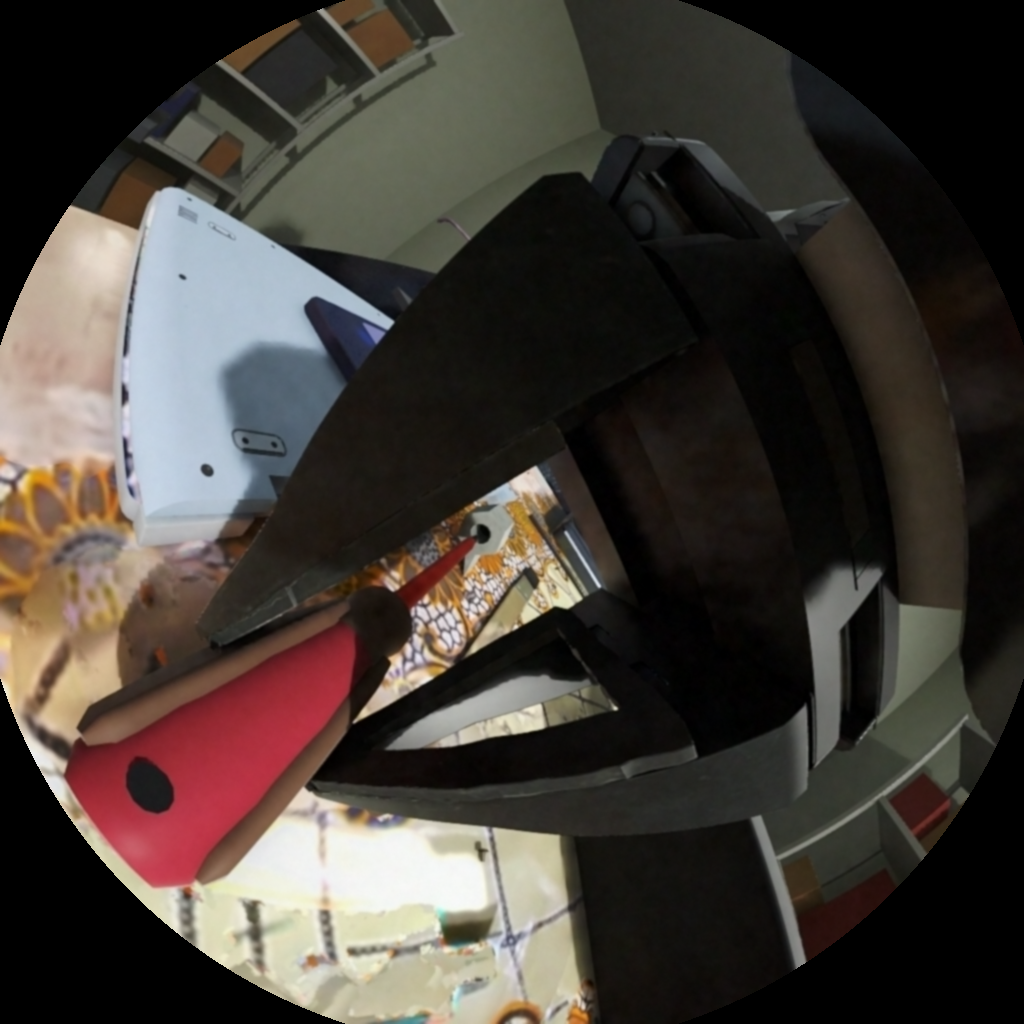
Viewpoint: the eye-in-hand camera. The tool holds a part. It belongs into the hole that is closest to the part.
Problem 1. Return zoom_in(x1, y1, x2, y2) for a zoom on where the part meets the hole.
zoom_in(440, 470, 540, 570)
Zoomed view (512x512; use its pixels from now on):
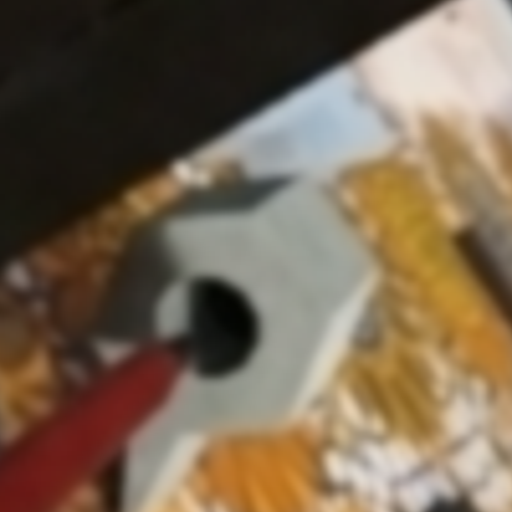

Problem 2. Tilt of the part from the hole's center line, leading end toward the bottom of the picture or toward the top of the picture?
Down

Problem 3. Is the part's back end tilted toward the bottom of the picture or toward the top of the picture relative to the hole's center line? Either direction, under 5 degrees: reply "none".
none

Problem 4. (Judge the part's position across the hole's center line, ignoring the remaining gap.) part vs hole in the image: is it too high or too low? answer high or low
low

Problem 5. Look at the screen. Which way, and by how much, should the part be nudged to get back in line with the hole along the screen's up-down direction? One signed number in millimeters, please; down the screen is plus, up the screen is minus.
-1.1 mm

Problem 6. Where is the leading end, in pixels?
[193, 340]

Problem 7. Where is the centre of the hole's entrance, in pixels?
[207, 327]

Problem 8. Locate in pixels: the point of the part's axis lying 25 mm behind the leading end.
[125, 391]

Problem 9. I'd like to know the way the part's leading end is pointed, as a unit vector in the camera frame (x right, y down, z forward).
[0.17, -0.13, 0.98]

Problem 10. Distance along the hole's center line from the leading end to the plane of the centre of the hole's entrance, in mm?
1.5 mm

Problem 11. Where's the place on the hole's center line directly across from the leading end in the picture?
[204, 330]

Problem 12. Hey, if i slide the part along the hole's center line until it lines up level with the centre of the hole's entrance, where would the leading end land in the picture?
[197, 337]

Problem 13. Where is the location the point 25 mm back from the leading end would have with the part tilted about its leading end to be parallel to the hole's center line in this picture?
[122, 403]
